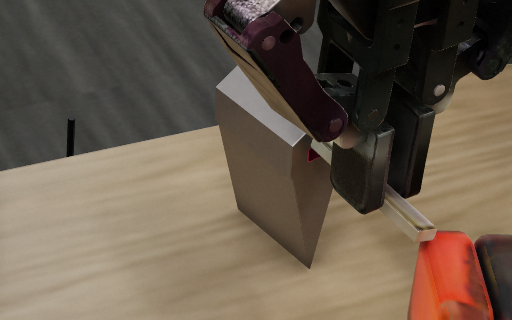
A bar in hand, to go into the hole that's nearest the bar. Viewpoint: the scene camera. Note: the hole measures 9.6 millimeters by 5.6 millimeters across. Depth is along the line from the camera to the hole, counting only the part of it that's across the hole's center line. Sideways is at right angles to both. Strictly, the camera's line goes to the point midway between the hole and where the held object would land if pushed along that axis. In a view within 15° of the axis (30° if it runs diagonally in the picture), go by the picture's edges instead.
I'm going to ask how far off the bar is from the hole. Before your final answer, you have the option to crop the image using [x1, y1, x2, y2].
[270, 110, 370, 210]
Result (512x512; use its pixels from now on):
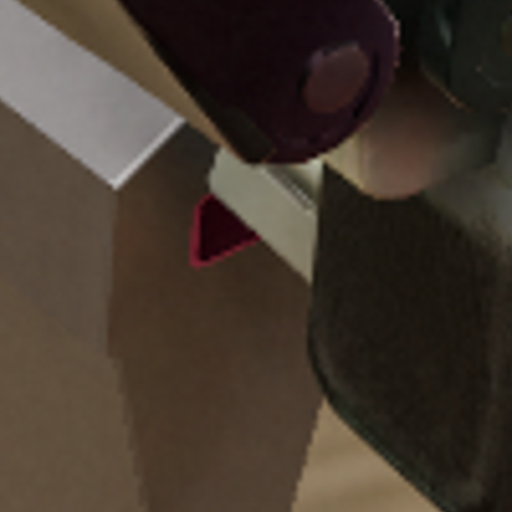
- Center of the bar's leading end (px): [261, 153]
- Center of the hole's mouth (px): [252, 209]
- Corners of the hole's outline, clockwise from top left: [200, 201], [308, 152], [303, 216], [196, 265]
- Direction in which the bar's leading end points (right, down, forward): [-0.56, -0.54, 0.63]
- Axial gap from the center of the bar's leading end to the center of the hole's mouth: 0.4 mm
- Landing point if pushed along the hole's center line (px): [257, 150]
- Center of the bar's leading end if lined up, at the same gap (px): [256, 212]

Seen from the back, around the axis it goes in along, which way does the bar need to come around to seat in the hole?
Counterclockwise

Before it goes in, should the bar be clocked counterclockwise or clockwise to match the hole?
counterclockwise

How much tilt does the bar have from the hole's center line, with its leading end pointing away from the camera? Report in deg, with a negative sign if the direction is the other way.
2

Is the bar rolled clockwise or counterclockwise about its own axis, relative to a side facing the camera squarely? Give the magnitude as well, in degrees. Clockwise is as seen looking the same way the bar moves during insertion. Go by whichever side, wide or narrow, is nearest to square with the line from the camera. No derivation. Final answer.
Counterclockwise, 34°

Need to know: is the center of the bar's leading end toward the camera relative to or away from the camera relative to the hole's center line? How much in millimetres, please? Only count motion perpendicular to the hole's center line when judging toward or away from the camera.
Toward, 3.6 mm

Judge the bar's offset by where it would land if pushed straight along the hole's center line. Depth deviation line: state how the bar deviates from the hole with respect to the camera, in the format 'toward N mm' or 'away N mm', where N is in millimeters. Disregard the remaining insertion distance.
toward 3.6 mm

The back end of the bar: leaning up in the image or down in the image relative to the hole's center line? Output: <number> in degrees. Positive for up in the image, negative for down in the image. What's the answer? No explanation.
-4
